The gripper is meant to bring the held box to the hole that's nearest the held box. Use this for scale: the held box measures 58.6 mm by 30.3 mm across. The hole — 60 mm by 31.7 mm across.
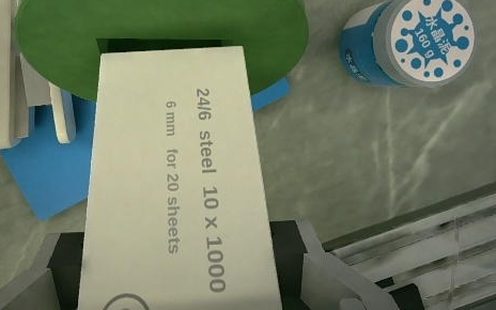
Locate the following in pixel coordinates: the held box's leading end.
x=174, y=70

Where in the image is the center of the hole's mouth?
x=165, y=57

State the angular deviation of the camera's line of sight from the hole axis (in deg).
59

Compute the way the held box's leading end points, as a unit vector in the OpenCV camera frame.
[-0.05, -0.85, 0.52]

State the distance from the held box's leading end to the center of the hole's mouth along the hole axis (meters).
0.0106

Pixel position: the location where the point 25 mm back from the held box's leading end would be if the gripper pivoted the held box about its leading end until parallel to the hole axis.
x=174, y=122

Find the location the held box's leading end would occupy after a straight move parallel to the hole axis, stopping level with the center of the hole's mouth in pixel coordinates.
x=174, y=50

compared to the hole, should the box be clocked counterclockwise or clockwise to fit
clockwise

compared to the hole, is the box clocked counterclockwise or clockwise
counterclockwise

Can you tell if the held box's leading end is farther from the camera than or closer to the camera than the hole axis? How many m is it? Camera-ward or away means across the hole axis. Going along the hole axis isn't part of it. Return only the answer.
0.0069 m closer

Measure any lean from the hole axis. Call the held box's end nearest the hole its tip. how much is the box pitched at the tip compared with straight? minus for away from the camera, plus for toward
-6°

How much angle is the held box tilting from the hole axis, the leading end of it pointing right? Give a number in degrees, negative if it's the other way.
-1

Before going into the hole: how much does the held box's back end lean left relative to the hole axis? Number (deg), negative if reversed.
-1
